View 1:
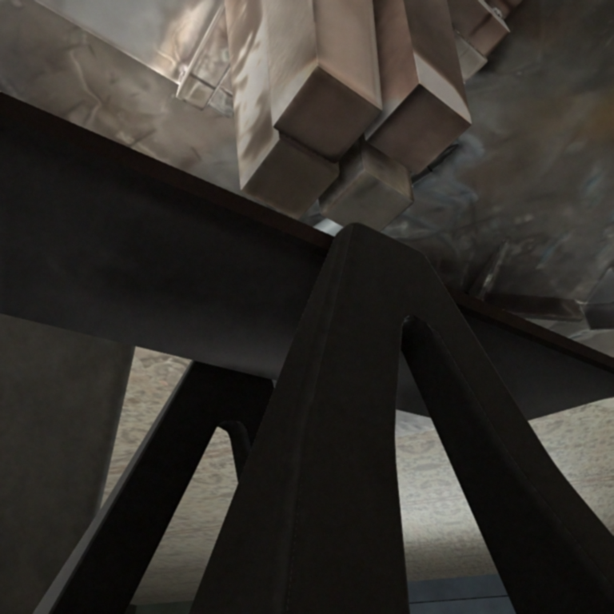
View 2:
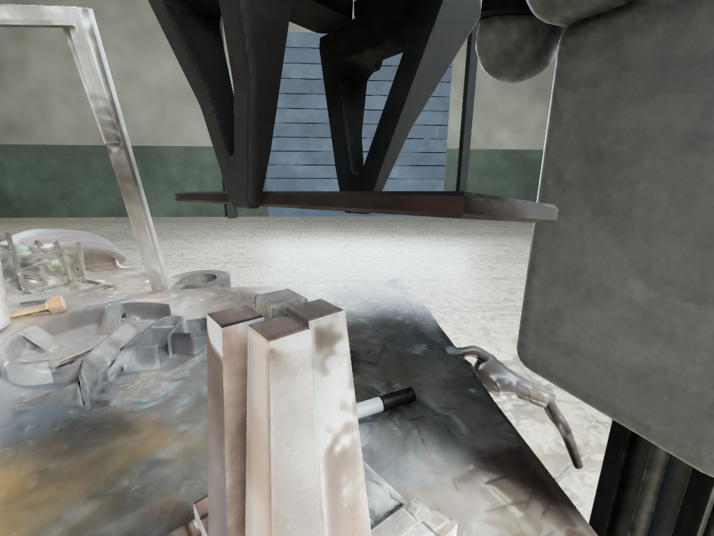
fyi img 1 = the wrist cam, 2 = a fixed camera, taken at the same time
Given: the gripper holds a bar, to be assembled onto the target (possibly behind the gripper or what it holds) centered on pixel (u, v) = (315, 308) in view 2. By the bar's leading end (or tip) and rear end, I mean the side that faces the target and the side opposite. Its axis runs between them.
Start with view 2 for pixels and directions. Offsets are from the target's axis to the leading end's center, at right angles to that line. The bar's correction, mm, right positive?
2 mm
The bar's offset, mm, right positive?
-2 mm
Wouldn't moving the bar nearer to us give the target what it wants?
No
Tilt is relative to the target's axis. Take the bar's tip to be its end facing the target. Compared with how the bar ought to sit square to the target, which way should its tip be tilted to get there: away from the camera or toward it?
Away from the camera
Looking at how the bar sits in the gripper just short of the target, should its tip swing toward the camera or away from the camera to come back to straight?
Its tip should swing 7° away from the camera.
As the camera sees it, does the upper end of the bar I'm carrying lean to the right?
Yes
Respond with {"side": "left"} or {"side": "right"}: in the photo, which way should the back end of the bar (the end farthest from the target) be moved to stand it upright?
{"side": "left"}
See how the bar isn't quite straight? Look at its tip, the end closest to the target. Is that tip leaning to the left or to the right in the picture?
Left
